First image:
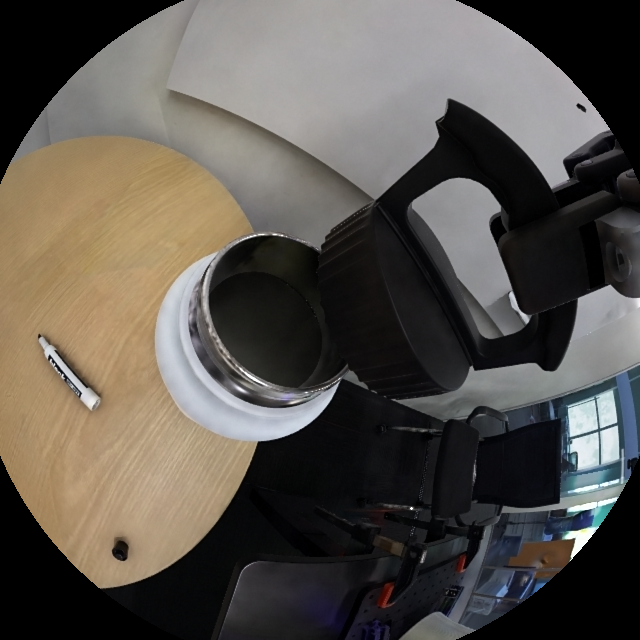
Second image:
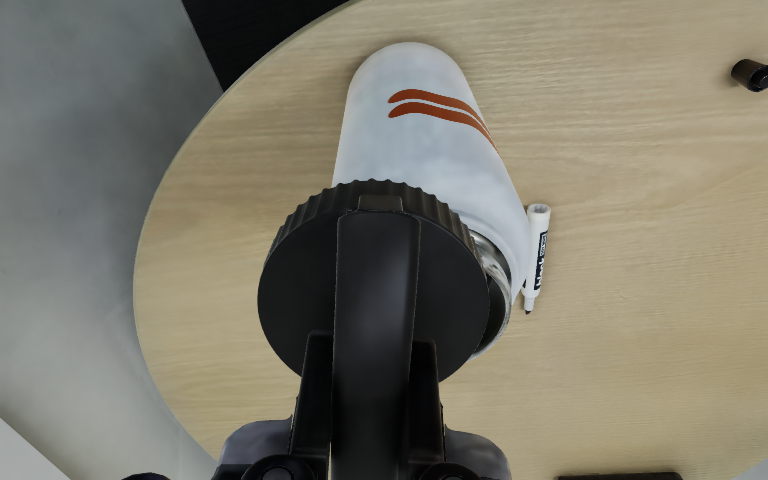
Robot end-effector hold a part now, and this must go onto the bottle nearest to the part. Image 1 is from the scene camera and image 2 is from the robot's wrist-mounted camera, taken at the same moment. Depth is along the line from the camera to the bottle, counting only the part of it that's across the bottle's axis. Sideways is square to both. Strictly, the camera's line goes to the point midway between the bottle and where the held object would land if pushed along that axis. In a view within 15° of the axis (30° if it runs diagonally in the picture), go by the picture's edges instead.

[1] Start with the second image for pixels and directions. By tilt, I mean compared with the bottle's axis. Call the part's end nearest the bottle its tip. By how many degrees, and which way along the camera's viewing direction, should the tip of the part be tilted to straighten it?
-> 7.9° toward the camera
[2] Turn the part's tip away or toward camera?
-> toward
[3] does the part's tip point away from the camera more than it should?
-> yes
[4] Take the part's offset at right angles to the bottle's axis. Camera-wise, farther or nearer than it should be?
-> Nearer
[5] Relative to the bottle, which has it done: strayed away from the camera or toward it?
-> toward
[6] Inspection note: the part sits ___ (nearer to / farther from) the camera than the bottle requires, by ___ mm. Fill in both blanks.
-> Nearer to, 28 mm
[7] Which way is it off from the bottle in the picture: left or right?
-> Left
